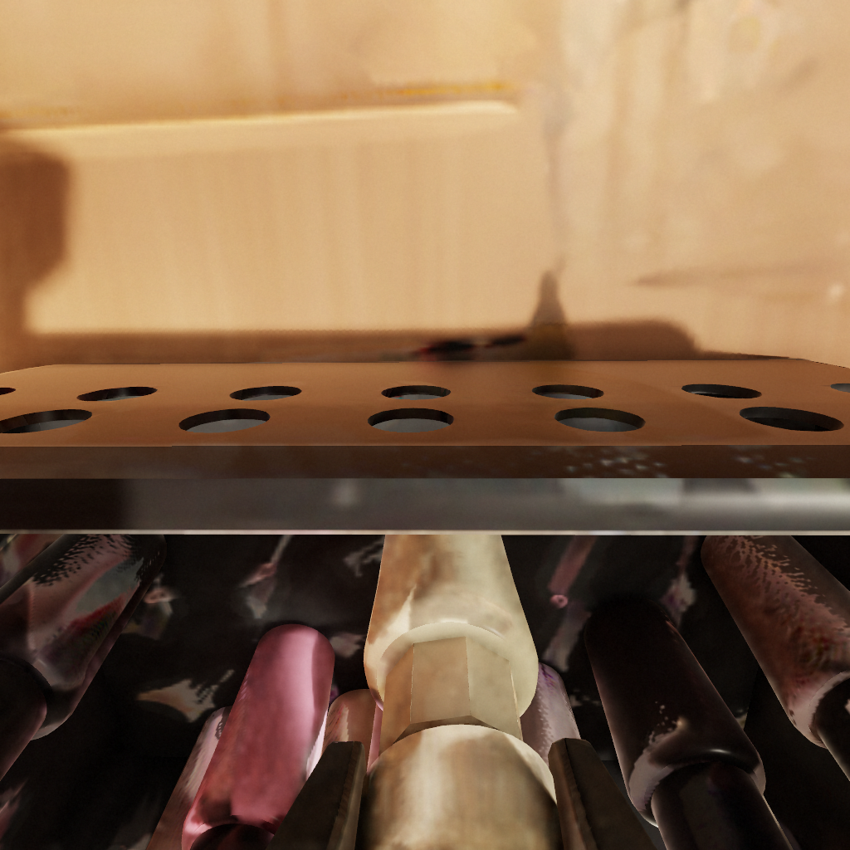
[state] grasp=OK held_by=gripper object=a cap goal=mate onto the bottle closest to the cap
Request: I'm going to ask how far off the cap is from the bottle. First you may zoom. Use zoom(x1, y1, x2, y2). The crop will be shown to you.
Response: zoom(300, 540, 610, 850)
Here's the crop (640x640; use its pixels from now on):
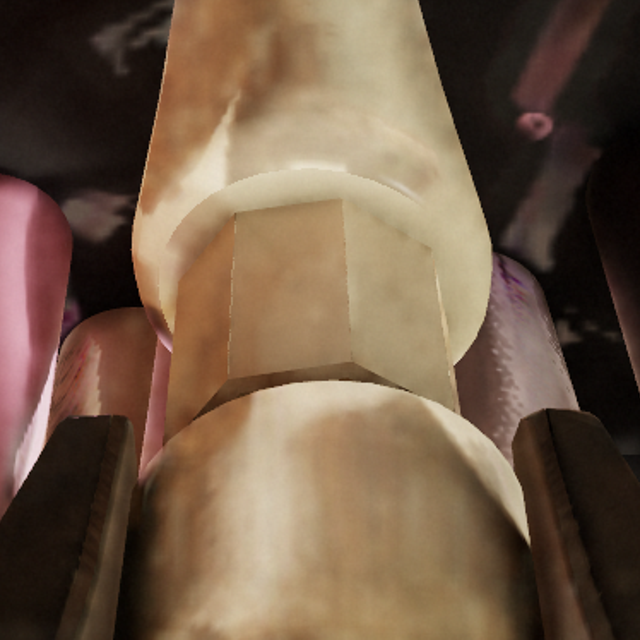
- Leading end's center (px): (324, 528)
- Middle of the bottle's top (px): (319, 479)
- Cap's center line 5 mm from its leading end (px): (326, 594)
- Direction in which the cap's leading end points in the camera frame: [0.02, -0.32, 0.95]
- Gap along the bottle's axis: 4 mm
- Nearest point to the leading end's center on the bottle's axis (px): (320, 527)
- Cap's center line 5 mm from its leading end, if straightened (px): (326, 598)
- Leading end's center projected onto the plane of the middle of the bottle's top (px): (323, 480)
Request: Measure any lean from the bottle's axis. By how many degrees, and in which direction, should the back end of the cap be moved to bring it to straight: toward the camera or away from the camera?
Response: 3.8°, away from the camera
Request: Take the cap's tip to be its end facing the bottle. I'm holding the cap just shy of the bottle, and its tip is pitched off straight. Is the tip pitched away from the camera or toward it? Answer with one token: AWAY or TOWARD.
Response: AWAY
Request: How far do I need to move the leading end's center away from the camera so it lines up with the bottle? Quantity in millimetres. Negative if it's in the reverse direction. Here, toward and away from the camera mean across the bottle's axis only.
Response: 0
